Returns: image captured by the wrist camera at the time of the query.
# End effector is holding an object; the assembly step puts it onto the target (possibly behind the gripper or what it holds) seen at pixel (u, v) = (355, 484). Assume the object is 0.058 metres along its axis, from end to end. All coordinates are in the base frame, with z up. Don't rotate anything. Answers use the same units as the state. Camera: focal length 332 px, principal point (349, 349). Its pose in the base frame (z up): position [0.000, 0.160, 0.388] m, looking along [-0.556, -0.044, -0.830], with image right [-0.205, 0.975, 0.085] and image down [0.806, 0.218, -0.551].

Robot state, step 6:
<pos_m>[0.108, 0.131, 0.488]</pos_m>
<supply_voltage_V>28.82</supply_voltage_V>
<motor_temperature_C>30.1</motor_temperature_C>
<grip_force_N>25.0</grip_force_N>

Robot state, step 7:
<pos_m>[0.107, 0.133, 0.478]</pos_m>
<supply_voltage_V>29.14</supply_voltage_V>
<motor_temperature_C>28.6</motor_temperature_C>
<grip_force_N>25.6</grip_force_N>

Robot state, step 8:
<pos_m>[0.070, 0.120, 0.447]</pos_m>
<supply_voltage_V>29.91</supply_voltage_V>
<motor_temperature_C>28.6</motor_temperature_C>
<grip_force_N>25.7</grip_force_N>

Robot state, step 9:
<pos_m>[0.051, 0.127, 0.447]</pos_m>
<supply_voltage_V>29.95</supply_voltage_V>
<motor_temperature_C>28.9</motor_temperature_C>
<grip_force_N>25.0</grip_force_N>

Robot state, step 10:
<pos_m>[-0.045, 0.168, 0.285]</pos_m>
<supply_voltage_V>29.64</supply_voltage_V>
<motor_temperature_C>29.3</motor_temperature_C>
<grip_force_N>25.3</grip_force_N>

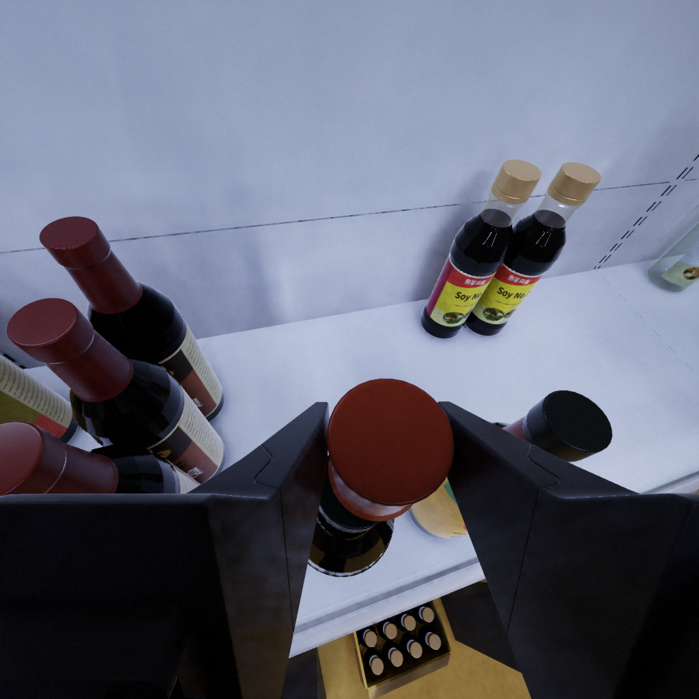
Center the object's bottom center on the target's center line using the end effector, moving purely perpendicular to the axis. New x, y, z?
[-0.039, 0.162, 0.285]
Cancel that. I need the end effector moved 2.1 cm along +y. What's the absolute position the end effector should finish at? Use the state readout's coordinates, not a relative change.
[-0.045, 0.189, 0.285]
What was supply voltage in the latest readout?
29.64 V
